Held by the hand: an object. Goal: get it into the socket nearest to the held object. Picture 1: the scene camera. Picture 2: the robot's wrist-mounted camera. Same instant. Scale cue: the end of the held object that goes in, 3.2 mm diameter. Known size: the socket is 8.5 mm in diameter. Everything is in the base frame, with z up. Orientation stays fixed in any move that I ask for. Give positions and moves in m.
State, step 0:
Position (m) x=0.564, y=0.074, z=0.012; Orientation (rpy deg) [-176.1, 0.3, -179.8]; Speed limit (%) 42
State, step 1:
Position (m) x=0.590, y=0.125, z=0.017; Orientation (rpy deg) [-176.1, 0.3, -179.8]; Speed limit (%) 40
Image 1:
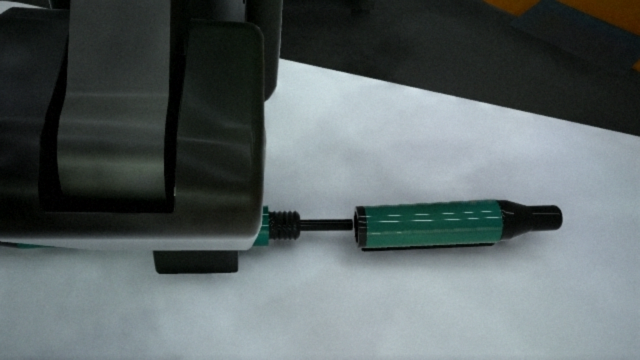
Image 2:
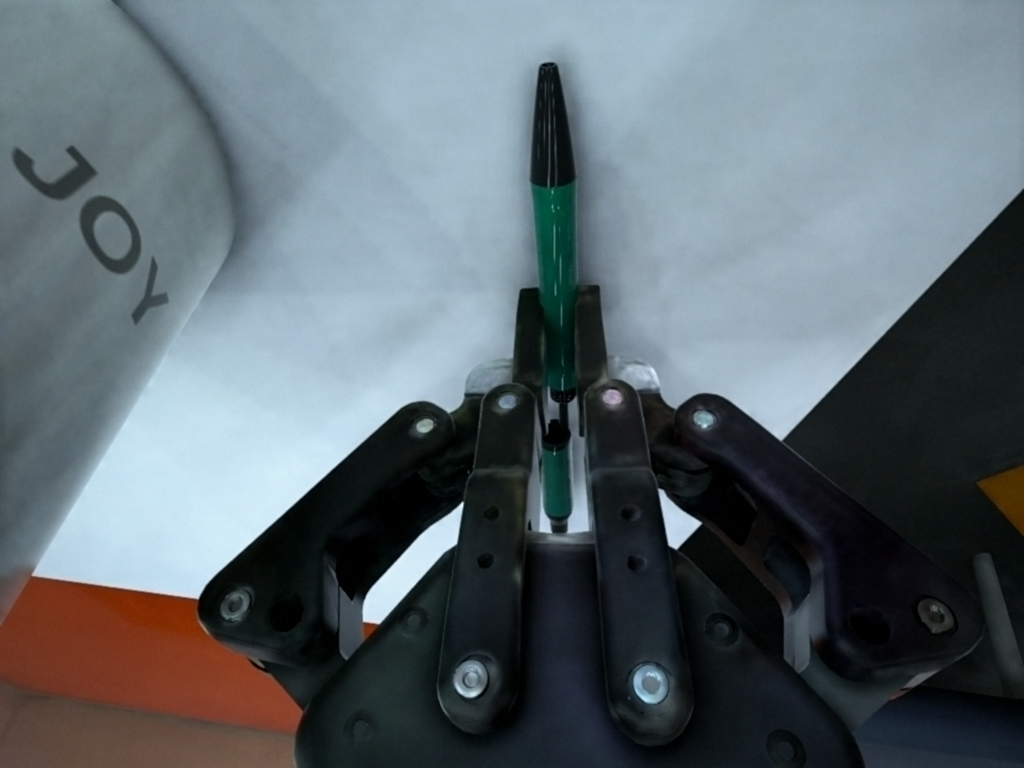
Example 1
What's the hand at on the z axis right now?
0.017 m
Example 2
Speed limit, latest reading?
40%
